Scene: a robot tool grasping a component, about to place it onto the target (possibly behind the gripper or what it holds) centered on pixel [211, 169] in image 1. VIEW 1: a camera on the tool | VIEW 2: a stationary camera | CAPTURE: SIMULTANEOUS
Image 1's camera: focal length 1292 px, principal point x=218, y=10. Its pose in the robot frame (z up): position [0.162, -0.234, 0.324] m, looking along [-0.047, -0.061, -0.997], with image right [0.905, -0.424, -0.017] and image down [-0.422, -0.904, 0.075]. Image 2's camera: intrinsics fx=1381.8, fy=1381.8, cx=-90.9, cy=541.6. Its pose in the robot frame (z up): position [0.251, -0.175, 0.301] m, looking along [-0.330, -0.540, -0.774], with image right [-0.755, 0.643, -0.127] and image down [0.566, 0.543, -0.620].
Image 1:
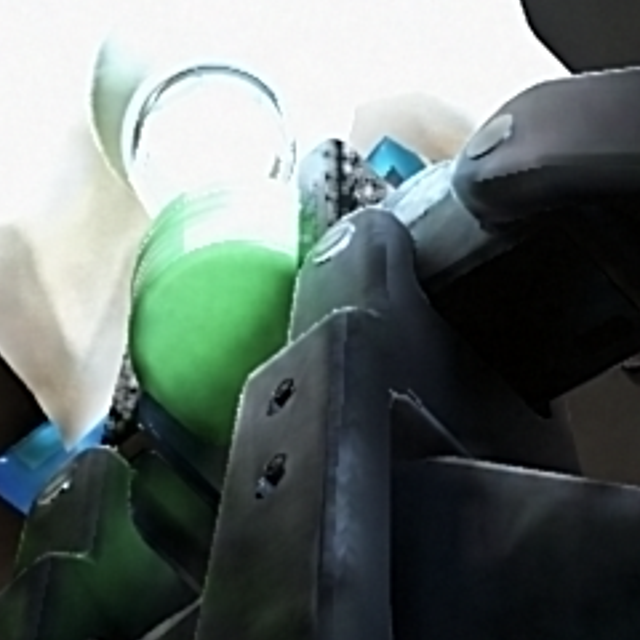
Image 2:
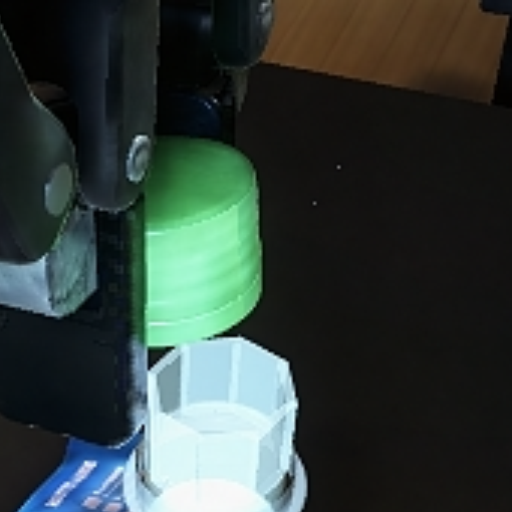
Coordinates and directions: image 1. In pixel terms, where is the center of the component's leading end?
x=242, y=275
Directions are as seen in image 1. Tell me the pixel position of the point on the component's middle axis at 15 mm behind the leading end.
x=243, y=338
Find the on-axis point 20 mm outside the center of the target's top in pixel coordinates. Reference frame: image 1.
x=207, y=204
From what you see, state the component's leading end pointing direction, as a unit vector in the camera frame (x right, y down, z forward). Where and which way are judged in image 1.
[0.01, -0.25, 0.97]
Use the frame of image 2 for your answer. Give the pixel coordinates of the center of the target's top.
x=219, y=388
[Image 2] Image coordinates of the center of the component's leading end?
x=163, y=293
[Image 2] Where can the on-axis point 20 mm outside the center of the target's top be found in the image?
x=227, y=275
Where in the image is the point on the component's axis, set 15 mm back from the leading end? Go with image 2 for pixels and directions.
x=156, y=194
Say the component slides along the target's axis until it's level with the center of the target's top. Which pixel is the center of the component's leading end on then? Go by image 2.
x=162, y=344
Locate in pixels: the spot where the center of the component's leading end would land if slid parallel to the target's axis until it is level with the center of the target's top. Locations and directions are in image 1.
x=242, y=255
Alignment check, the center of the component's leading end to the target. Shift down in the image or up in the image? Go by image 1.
up
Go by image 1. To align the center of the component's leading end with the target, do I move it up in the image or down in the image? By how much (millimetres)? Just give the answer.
up, 11.1 mm
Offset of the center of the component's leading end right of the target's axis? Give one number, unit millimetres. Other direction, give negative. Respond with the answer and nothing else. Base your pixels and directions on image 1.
3.9
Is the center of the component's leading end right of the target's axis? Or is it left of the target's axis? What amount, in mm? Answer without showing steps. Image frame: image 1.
right, 3.9 mm
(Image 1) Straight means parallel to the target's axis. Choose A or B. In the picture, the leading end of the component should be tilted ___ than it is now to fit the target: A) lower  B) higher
A
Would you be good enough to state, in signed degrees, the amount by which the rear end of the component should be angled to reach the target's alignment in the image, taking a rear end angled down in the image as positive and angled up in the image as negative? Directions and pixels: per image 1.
-10°
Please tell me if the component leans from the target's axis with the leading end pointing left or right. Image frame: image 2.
right
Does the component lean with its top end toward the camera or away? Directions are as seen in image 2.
away
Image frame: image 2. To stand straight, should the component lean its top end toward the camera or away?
toward
